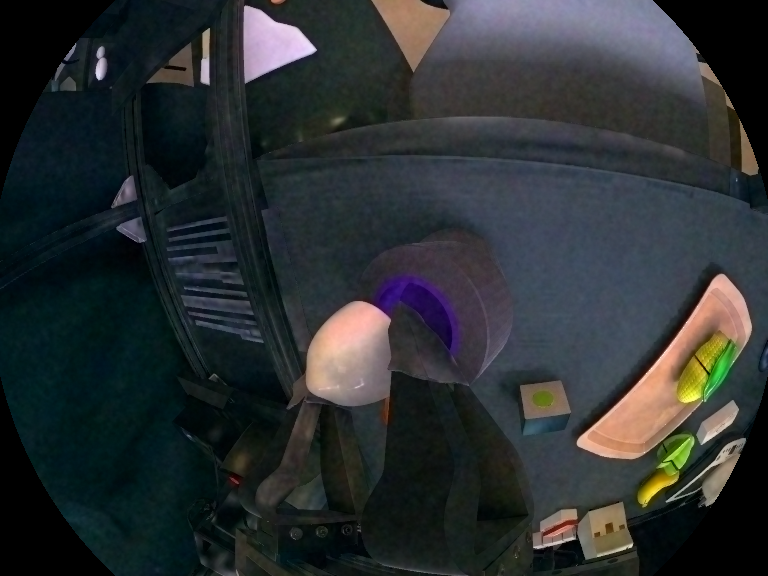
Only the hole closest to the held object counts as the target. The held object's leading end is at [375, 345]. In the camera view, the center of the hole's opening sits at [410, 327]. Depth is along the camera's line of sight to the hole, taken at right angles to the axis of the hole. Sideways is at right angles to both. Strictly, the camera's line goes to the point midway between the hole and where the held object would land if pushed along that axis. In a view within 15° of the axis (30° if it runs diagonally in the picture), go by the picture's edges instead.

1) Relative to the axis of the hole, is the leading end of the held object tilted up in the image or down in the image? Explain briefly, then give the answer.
Leading end at [375, 345]
30 mm back along its center line: [312, 385]
If it were straight, that would be at [312, 375]
The difference has a component of 9.5 px down in the image
At about 3.0 px/mm, that's 9.5 / 3.0 = 3.2 mm
Its tail end leans asin(3.2 / 30) = 6° that way, so its leading end points up in the image
Answer: up

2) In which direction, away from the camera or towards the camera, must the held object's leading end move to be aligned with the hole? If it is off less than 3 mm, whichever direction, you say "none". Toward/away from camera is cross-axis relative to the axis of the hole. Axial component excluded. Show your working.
Leading end at [375, 345], hole at [410, 327]
Gap along the axis ≈ 18.3 mm
Pushed straight in, it lands at [403, 331]
Its miss has a component of 8.0 px away from the camera
Scale that way ≈ 1.71 px/mm
Offset = 8.0 / 1.71 = 4.7 mm
Answer: towards

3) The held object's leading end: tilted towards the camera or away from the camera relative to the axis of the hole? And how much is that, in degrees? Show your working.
Leading end at [375, 345]
30 mm back along its center line: [312, 385]
If it were straight, that would be at [312, 375]
The difference has a component of 5.4 px away from the camera
At about 1.28 px/mm, that's 5.4 / 1.28 = 4.2 mm
Its tail end leans asin(4.2 / 30) = 8° that way, so its leading end points towards the camera
Answer: towards, 8°
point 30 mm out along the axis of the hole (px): [360, 352]
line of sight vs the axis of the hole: 41°
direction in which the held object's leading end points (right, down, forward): [0.69, -0.34, 0.64]
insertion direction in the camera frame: [0.66, -0.19, 0.73]
